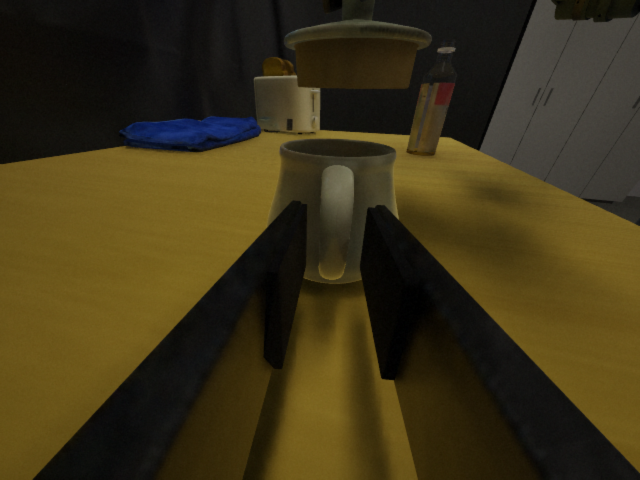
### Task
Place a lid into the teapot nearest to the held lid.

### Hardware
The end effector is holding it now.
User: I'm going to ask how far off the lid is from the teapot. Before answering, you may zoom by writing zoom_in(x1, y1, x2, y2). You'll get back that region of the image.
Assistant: zoom_in(260, 0, 470, 210)
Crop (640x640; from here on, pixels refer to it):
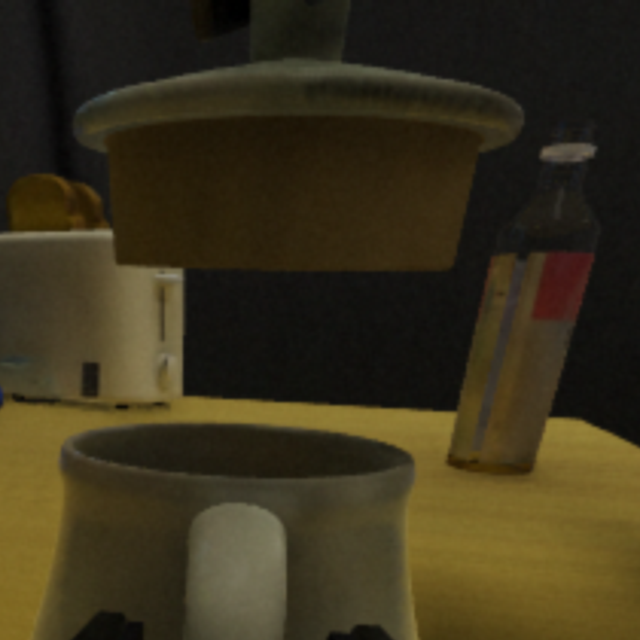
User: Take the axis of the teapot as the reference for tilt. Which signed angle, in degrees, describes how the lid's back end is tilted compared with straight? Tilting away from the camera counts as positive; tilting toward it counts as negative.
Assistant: -4°
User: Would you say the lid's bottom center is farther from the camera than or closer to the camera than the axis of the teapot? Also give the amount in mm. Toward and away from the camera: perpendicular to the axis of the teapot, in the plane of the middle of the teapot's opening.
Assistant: Hard to tell from this view: somewhere between 4 mm closer and 11 mm farther. A closer look or another angle would help.
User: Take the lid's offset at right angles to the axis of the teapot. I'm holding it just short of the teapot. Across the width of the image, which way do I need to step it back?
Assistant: To the left.
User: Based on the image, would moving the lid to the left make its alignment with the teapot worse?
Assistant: No
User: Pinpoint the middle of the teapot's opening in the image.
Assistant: [236, 445]
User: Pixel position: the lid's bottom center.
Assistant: [279, 266]
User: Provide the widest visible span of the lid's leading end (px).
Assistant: 337
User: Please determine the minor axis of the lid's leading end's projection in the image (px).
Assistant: 6
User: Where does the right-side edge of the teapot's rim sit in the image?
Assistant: [402, 453]
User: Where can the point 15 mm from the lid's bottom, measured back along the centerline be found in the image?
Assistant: [289, 142]
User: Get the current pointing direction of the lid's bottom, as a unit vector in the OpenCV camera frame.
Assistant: [-0.01, 0.81, 0.58]
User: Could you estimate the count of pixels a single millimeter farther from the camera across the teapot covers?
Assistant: 0.9
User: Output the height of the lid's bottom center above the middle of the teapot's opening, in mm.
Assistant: 27
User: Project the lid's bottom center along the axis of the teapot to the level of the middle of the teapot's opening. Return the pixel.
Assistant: [264, 445]
